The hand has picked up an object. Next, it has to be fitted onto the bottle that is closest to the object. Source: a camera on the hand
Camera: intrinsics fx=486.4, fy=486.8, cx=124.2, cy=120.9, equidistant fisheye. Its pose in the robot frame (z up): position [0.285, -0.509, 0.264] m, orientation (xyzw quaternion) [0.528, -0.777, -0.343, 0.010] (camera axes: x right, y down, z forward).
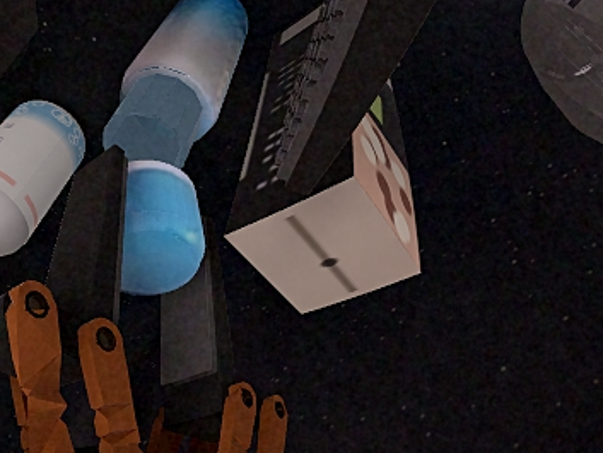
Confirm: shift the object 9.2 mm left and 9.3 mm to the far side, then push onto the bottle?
No. That move goes the wrong way. Tilt the object's tail end 20 degrees left and 9 degrees to the far side, pivoting on its leading end. Shift the object 9.2 mm left and 9.3 mm to the near side. Then guide it straight on.

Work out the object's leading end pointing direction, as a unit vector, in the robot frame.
[0.14, 0.34, -0.93]

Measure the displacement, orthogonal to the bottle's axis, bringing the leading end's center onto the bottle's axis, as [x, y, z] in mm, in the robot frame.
[13.1, -0.4, 0.0]

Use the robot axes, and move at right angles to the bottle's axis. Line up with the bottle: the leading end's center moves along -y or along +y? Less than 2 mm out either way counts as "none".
none

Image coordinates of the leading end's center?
(143, 201)

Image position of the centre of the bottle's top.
(142, 148)

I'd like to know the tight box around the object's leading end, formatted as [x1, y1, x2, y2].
[90, 160, 195, 237]

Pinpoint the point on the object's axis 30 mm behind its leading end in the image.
(148, 265)

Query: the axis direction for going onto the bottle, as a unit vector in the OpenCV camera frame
[0.35, -0.54, 0.76]

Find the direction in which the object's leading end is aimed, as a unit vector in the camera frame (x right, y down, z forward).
[-0.02, -0.55, 0.83]

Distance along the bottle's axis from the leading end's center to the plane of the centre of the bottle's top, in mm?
15.3 mm

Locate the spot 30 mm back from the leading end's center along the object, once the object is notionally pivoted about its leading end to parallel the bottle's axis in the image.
(113, 262)

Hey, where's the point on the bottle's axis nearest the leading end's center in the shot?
(128, 174)

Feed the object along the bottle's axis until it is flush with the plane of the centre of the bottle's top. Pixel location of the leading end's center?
(156, 175)
